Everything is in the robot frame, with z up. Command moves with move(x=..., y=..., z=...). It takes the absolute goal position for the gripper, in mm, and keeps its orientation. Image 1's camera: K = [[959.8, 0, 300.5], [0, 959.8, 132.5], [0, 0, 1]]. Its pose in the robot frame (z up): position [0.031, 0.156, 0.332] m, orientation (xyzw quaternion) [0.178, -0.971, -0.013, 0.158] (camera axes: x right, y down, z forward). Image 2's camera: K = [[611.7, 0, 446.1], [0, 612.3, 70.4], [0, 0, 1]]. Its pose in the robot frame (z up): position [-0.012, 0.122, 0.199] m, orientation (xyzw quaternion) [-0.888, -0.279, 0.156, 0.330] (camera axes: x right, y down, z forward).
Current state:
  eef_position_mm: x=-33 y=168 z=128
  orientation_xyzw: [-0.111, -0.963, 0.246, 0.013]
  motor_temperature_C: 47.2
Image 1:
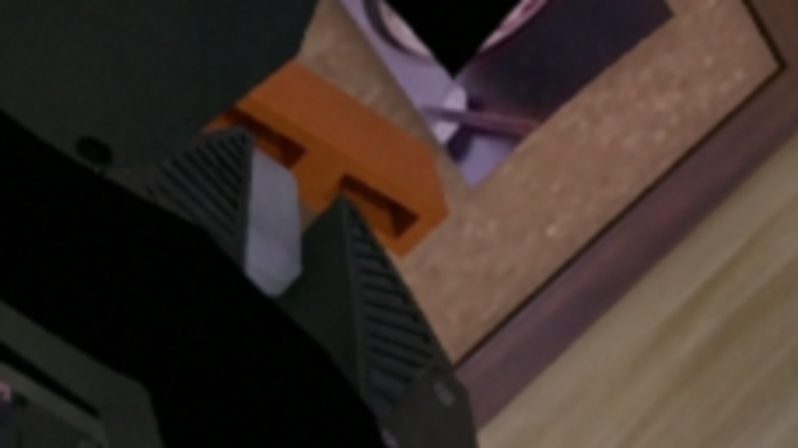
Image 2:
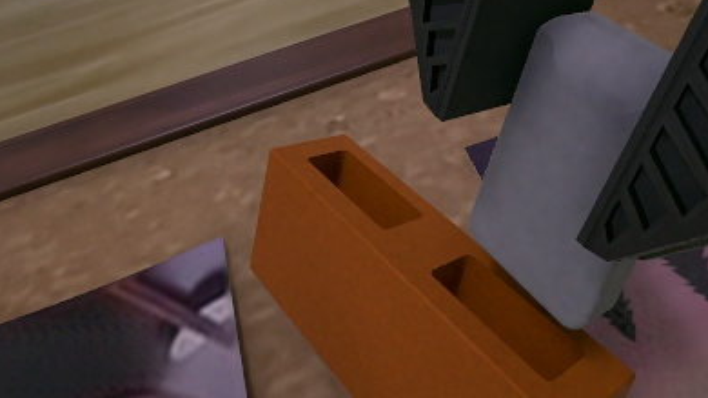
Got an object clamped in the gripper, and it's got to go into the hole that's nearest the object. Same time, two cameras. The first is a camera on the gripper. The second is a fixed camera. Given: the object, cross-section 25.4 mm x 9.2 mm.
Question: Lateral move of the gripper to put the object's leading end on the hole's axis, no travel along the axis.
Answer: move(x=-35, y=167, z=128)
